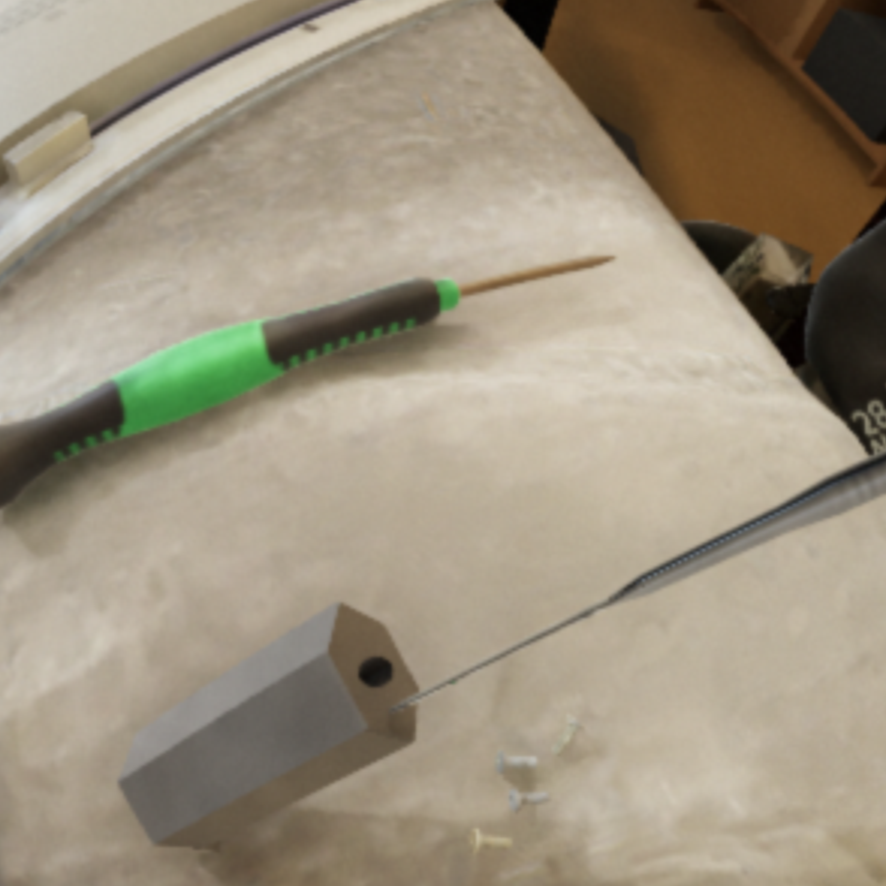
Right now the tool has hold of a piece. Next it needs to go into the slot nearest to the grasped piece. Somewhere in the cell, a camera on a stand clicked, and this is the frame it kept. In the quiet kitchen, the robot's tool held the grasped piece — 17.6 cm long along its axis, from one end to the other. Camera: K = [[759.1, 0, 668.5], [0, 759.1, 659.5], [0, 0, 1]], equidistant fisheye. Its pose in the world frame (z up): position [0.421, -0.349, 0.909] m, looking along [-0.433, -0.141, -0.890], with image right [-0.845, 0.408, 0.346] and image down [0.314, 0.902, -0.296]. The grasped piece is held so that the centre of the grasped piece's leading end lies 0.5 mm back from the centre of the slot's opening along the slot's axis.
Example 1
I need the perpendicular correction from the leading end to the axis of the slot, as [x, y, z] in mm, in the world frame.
[-0.4, -5.2, -0.6]

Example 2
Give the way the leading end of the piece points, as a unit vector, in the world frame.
[0.83, -0.01, -0.56]

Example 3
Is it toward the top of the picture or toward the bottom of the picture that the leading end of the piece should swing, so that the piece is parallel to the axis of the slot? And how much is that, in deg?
0°

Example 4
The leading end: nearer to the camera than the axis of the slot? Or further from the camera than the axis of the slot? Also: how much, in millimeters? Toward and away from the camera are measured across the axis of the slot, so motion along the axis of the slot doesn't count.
2 mm nearer
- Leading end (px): (391, 710)
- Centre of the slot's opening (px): (376, 671)
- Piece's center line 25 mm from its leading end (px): (581, 615)
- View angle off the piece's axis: 62°
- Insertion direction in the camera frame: [-0.90, 0.43, 0.13]
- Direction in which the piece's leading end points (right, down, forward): [-0.90, 0.42, 0.14]
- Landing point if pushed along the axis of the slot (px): (388, 712)
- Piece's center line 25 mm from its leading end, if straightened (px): (581, 613)
